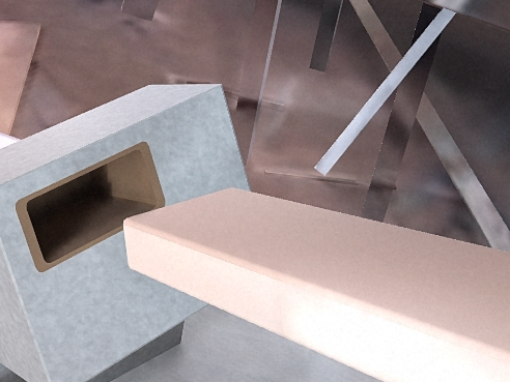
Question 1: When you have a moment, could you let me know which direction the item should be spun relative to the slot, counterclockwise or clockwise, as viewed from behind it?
Counterclockwise
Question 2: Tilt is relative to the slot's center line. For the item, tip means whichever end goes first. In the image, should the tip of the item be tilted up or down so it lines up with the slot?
down
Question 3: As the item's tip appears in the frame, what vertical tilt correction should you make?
Tip tilted down
